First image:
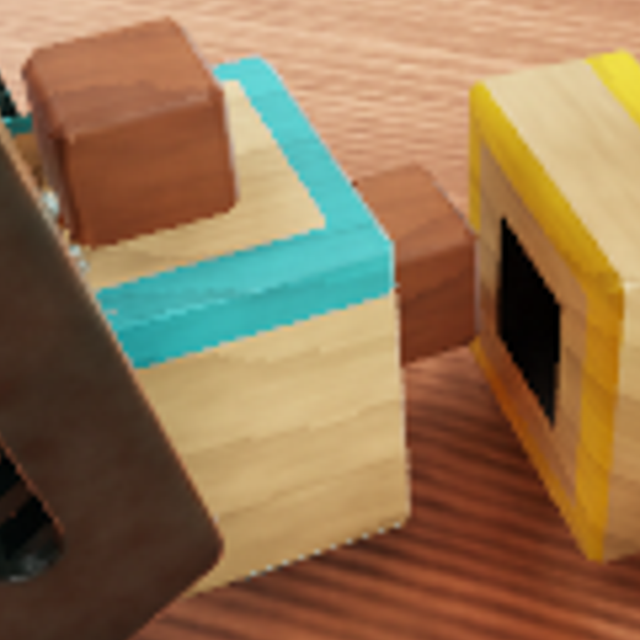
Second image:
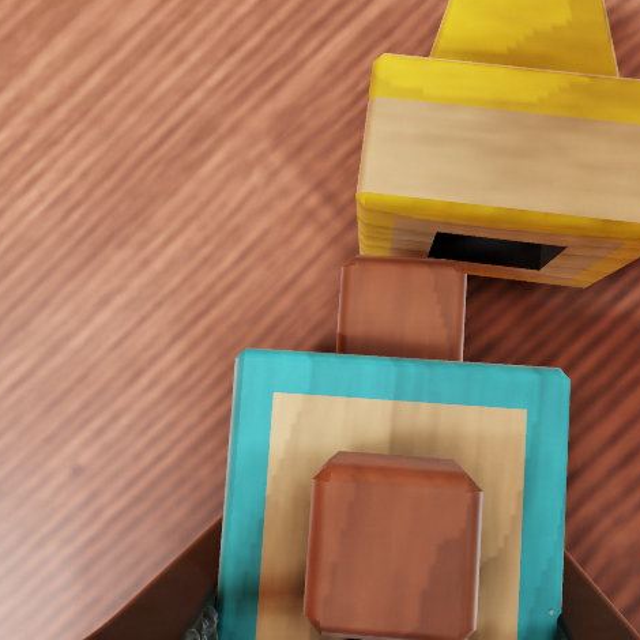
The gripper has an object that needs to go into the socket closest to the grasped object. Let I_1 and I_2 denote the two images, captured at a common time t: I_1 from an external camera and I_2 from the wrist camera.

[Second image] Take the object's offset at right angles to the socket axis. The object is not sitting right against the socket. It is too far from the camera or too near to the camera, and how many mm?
Too near to the camera, by 2 mm.
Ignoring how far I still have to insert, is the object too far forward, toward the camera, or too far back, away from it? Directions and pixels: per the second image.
It's too far forward.
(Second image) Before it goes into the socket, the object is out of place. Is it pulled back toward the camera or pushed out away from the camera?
Pulled back
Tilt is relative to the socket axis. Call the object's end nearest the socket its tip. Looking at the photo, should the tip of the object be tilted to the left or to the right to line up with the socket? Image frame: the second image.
To the right.
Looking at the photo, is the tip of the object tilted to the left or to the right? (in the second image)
To the left.
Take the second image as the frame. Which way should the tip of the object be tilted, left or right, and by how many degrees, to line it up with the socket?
Right, 3.4 degrees
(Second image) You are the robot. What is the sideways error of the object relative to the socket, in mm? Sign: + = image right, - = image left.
-10 mm
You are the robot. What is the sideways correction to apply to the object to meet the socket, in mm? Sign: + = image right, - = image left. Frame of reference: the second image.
+10 mm
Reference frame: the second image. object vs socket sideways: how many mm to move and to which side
10 mm, right
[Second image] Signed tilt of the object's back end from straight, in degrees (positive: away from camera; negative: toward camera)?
+2.0°
